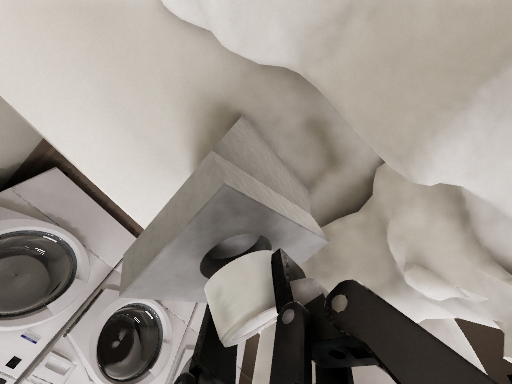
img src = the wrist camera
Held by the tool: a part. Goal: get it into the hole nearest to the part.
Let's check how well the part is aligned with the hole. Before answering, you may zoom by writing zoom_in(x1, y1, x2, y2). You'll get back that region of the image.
zoom_in(130, 214, 300, 384)
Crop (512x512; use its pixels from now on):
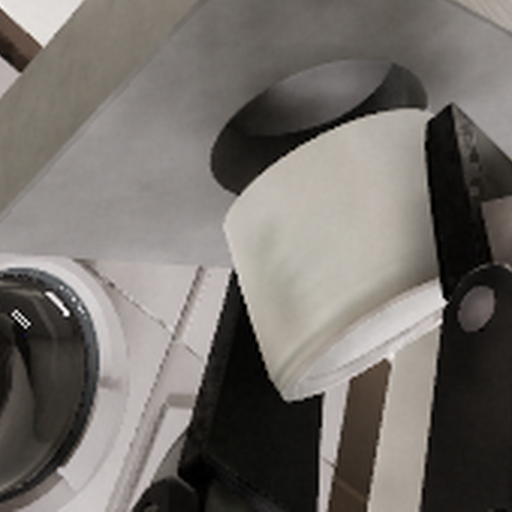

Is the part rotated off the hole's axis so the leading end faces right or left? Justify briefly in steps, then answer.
Leading end at (340, 176)
20 mm back along its center line: (386, 282)
If it were straight, that would be at (376, 282)
The difference has a component of 9.2 px right
At about 6.03 px/mm, that's 9.2 / 6.03 = 1.5 mm
Its tail end leans asin(1.5 / 20) = 4° that way, so its leading end points left
Answer: Left

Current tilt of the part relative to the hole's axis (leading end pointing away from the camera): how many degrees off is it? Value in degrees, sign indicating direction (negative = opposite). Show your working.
Leading end at (340, 176)
20 mm back along its center line: (386, 282)
If it were straight, that would be at (376, 282)
The difference has a component of 6.1 px away from the camera
At about 2.18 px/mm, that's 6.1 / 2.18 = 2.8 mm
Its tail end leans asin(2.8 / 20) = 8° that way, so its leading end points towards the camera
Answer: -8
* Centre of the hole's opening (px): (325, 135)
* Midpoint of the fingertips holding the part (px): (374, 214)
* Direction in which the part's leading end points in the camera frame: [-0.42, -0.69, 0.59]

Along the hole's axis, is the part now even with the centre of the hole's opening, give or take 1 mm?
No
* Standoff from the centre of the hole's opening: 10.3 mm
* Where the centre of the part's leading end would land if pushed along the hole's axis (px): (325, 130)
